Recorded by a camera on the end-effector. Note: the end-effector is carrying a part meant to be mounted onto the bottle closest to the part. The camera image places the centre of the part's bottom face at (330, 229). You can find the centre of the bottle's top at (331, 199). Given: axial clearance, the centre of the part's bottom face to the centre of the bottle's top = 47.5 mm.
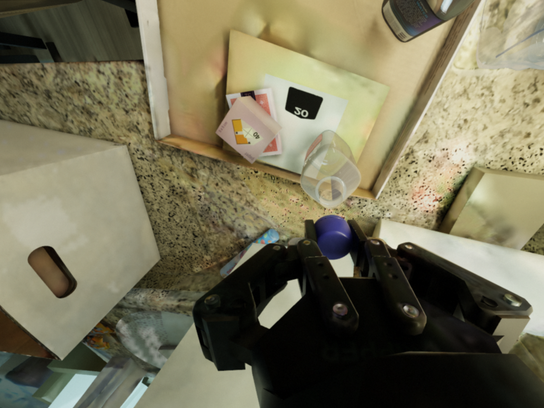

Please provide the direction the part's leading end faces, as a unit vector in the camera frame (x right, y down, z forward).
[-0.02, -0.60, 0.80]
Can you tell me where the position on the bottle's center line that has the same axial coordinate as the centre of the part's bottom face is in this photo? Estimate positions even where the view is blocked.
(332, 225)
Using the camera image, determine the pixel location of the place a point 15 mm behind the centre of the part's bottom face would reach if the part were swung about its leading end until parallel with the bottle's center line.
(330, 240)
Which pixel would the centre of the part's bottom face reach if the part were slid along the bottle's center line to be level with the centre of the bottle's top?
(329, 201)
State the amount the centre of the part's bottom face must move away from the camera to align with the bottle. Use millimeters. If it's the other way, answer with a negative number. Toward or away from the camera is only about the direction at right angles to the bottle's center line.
-3.0
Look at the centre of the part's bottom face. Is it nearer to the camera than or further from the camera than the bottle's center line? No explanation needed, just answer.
Further
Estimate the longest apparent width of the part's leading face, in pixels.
36
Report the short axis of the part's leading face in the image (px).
28
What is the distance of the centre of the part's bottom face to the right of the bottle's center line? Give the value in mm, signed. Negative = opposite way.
-2.3
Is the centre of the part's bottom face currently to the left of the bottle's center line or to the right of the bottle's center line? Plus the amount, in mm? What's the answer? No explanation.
2.3 mm left
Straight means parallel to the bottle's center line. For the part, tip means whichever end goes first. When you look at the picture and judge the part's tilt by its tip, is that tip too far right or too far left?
The tip is too far left.
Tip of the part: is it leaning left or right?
Left.
